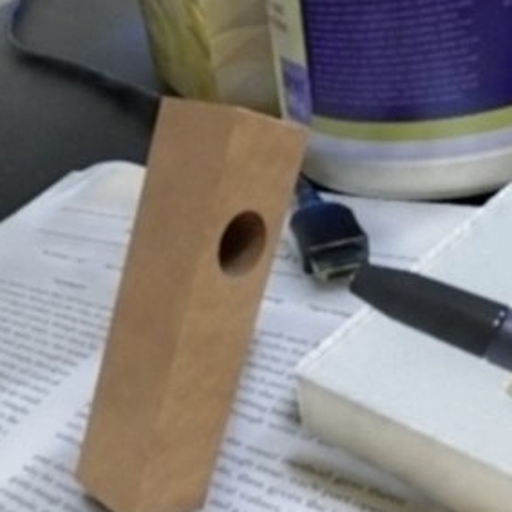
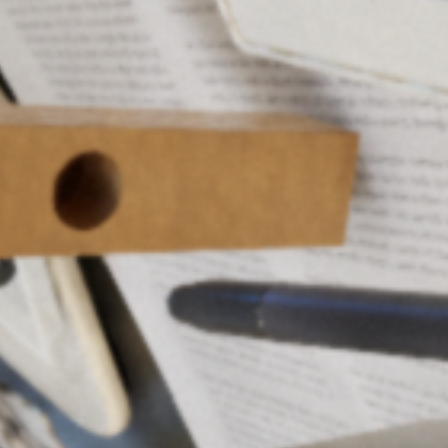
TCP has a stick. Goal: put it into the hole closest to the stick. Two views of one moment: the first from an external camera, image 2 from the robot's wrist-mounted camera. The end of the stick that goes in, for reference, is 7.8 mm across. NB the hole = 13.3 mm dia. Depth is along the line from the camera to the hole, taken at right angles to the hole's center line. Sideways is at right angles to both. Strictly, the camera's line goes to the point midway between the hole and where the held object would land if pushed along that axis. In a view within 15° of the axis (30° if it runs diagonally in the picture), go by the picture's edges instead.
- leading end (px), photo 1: (351, 275)
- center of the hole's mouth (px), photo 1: (242, 245)
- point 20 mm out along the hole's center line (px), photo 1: (331, 273)
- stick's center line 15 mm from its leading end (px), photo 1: (450, 315)
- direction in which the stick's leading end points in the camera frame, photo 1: [-0.72, -0.41, 0.56]
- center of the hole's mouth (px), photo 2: (88, 191)
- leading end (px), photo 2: (175, 302)
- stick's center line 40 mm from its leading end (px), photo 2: (380, 321)
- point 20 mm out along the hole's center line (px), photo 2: (156, 221)
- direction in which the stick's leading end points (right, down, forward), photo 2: [-0.68, 0.05, 0.73]
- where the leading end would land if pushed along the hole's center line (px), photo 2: (71, 250)
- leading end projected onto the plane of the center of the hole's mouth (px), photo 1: (210, 231)

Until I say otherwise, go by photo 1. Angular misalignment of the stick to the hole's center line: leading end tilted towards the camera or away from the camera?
towards

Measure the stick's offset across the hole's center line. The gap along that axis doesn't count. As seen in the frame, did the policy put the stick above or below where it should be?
Above

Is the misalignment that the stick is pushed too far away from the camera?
No

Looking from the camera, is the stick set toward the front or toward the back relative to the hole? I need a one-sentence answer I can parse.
It is set toward the front.

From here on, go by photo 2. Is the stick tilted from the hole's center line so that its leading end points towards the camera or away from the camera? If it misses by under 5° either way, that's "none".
none

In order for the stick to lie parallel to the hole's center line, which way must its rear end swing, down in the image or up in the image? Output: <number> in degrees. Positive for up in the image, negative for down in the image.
-13.9

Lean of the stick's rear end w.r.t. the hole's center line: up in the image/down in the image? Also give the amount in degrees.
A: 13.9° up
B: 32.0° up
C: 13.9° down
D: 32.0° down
A
